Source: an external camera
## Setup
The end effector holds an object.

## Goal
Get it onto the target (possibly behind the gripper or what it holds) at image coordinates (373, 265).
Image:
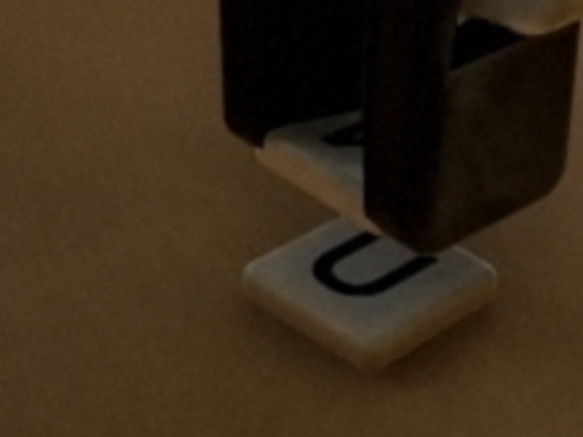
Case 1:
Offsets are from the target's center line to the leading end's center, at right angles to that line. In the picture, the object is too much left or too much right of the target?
Too much right
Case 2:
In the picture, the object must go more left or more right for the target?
More left
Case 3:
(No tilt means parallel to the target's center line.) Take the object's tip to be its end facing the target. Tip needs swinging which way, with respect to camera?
Away from the camera.
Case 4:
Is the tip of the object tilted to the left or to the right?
The tip is tilted to the left.
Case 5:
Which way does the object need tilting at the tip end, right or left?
Right
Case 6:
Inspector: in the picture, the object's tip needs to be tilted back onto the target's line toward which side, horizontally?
Right
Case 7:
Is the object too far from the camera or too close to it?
Too far from the camera, by 4 mm.
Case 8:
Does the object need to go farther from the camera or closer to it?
Closer to the camera, by 4 mm.
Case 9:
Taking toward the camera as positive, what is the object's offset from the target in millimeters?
-4 mm
